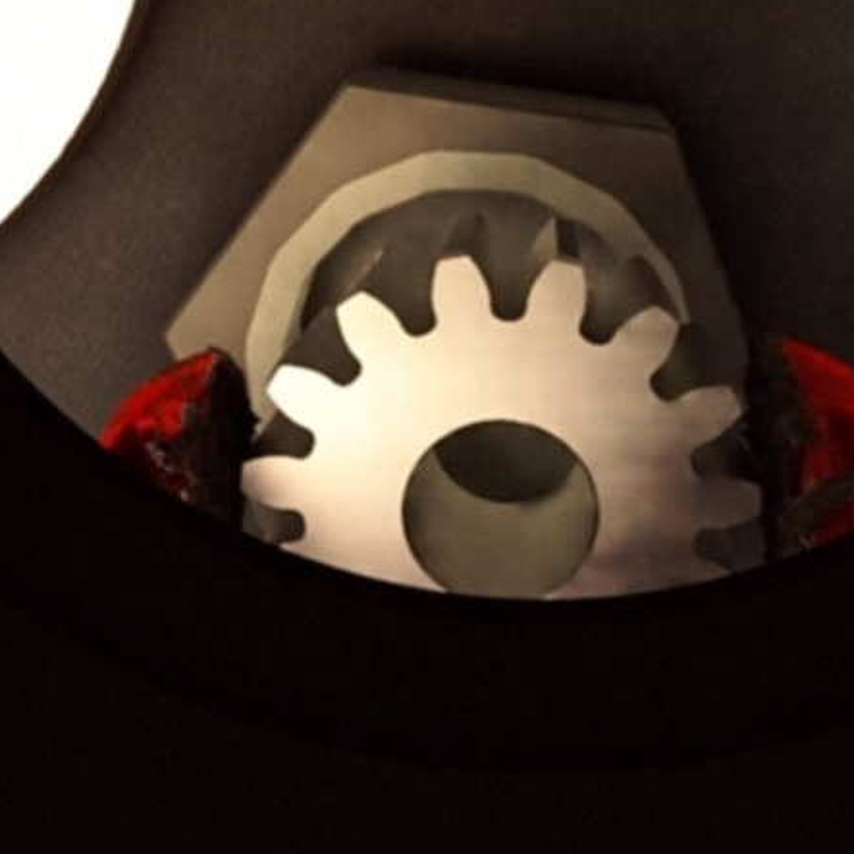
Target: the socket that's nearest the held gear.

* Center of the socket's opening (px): x=472, y=377
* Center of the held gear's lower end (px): x=507, y=428
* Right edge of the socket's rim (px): x=662, y=385
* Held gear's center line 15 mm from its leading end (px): x=503, y=475
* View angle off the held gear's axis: 16°
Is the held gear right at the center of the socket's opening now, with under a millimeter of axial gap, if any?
No
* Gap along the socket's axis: 22.5 mm
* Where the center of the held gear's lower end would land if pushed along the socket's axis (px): x=507, y=362
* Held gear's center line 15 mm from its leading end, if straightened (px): x=507, y=486
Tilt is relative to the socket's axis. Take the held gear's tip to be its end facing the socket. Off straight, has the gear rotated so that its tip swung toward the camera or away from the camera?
Away from the camera
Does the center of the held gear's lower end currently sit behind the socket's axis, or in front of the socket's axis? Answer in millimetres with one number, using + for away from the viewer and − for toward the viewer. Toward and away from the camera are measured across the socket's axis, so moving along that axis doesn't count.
-2.0
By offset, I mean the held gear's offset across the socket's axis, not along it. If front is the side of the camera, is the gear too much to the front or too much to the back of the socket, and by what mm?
Too much to the front, 2.0 mm.
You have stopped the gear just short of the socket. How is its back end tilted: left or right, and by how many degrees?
Left, 2°
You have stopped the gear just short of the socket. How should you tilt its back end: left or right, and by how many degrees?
Right, 2°
